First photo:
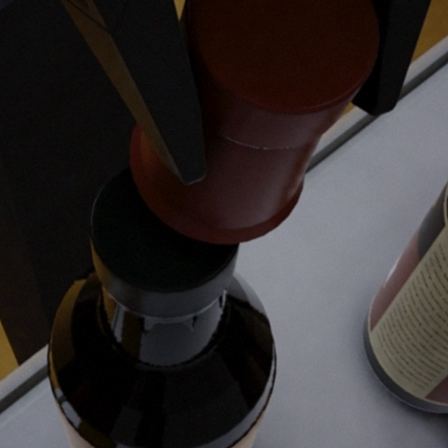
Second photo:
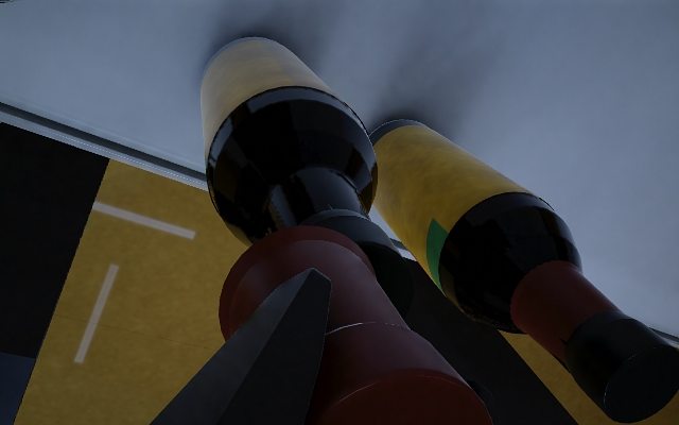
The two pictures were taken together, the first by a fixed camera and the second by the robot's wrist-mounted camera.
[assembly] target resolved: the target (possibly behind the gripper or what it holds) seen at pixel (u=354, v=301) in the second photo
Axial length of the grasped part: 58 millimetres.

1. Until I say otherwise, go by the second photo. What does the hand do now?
Swing the grasped part's rear end 6° left and 8° away from the camera, pivoting on its leading end. Move the grasped part 12.1 mm right and 10.5 mm away from the camera. Then guide it straight on.
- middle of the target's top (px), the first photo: (166, 220)
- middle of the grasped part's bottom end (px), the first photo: (218, 159)
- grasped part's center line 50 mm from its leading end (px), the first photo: (275, 47)
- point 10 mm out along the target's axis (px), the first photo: (166, 199)
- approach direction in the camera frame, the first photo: [-0.06, 0.34, 0.94]
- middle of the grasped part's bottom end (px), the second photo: (302, 305)
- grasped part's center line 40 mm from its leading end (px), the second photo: (358, 403)
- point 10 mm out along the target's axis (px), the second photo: (365, 324)
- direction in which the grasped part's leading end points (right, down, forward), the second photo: [-0.30, -0.25, 0.92]
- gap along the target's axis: 7.1 mm
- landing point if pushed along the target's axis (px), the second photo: (296, 289)
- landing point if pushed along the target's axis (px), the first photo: (216, 175)
